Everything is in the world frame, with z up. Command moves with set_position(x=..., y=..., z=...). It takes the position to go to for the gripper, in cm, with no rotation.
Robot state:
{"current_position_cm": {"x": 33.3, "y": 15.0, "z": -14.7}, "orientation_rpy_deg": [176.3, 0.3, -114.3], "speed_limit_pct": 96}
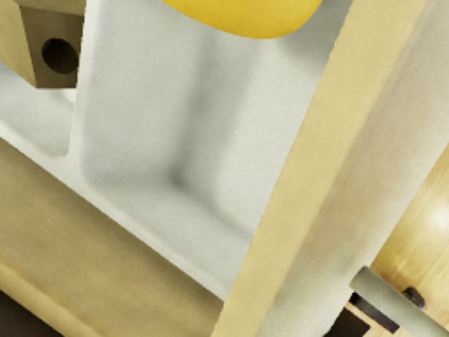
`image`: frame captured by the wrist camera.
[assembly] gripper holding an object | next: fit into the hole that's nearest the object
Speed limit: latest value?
96%
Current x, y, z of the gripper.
{"x": 33.3, "y": 15.0, "z": -14.7}
